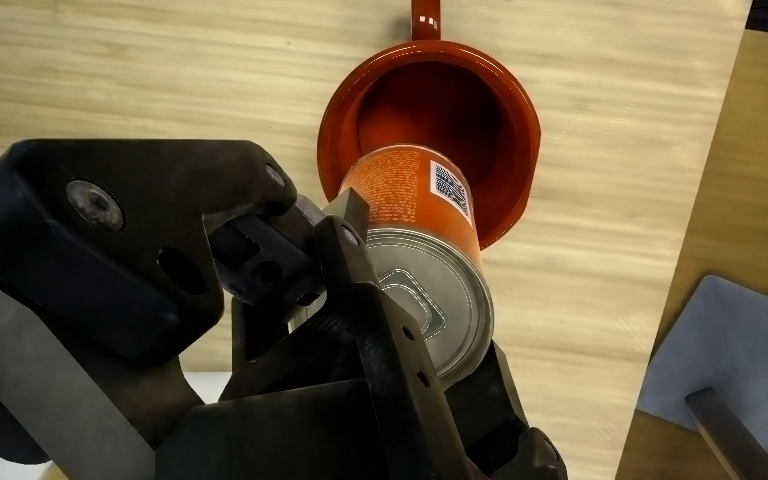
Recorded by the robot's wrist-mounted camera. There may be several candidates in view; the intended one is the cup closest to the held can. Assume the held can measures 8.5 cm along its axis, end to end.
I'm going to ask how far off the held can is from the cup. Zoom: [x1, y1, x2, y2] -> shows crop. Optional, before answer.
[210, 0, 650, 440]
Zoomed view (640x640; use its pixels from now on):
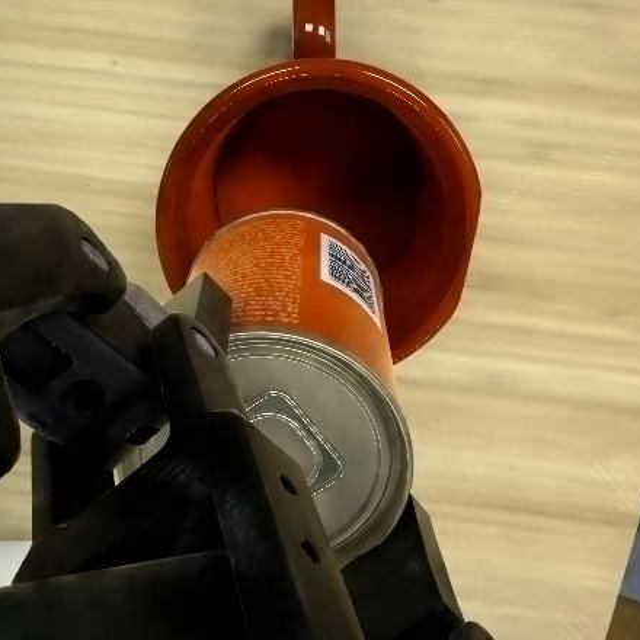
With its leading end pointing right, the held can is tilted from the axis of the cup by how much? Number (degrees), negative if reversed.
0.1
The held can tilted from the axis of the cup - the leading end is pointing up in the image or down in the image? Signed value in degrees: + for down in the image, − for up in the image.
-3.9
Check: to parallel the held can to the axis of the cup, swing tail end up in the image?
Yes
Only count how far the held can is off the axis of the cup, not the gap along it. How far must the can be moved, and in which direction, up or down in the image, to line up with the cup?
17 mm up
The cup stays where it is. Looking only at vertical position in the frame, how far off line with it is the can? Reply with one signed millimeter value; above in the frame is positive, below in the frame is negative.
-17 mm
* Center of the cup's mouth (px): (317, 232)
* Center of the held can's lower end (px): (283, 304)
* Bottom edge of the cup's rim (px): (313, 372)
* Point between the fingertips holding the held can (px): (279, 421)
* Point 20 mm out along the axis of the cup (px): (317, 248)
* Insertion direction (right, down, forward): [0.07, -0.33, 0.94]
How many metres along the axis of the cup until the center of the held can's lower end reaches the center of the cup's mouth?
Hard to tell when looking along the axis: probably 0.000 to 0.022 m. A look from the side would help.
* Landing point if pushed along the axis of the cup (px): (285, 290)
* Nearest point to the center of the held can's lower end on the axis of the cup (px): (317, 243)
